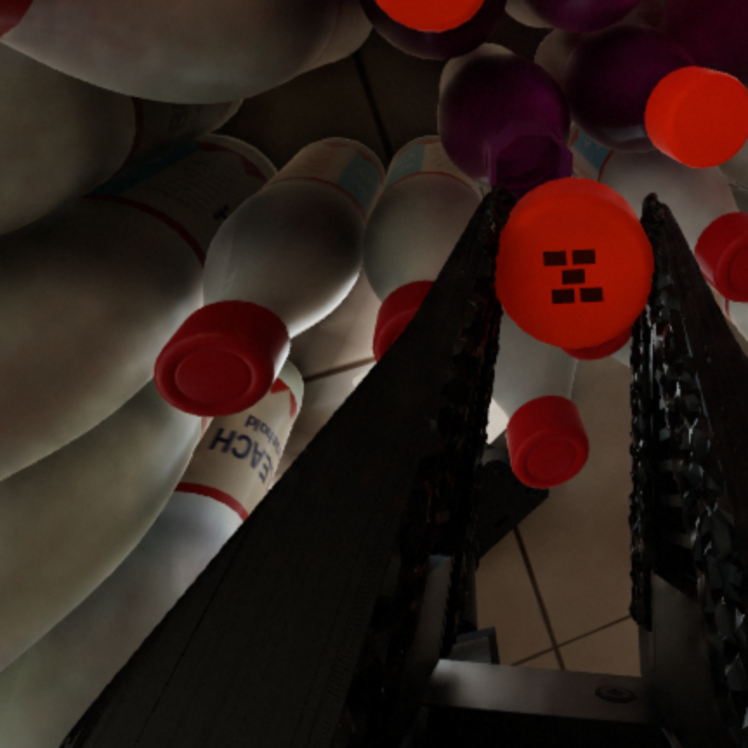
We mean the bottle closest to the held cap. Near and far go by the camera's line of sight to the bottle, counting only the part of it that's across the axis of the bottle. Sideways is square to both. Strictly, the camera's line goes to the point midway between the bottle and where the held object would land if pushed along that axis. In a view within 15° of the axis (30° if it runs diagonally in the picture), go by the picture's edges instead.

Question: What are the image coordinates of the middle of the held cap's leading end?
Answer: (572, 248)
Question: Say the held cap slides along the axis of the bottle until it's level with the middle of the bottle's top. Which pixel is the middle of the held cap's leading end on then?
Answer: (538, 186)
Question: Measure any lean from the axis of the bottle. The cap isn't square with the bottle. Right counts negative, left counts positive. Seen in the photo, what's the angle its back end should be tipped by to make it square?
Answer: -8°
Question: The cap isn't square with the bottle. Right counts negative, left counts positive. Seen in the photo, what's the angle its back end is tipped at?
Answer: 8°
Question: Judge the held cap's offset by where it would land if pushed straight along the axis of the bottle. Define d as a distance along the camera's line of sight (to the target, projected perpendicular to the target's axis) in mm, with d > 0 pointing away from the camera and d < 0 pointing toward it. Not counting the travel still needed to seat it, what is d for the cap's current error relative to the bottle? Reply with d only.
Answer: 5
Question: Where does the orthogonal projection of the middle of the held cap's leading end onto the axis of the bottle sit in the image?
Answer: (564, 227)
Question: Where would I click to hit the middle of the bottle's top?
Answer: (532, 170)
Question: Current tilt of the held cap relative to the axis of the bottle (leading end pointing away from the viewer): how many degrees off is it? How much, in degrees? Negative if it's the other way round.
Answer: 15
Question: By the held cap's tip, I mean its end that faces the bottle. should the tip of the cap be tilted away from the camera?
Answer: no
